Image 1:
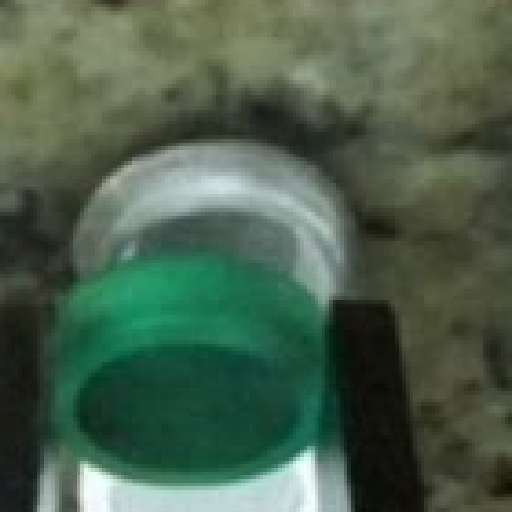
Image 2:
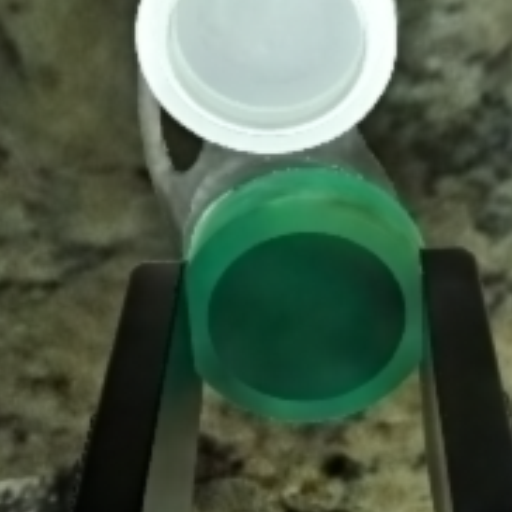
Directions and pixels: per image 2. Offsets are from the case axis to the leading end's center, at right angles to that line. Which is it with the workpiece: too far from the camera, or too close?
Too close to the camera, 1.7 mm.

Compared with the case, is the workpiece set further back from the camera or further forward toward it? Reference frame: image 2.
Further forward

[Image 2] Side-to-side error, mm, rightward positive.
3.5 mm

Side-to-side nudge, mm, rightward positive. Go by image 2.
-3.5 mm

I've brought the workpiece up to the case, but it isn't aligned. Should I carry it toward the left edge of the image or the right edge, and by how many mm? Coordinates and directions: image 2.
The left edge, 3.5 mm

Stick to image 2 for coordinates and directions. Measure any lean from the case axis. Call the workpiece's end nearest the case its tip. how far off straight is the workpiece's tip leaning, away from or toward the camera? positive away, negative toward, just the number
+7°

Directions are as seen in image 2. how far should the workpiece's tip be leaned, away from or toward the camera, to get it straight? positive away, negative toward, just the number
-7°
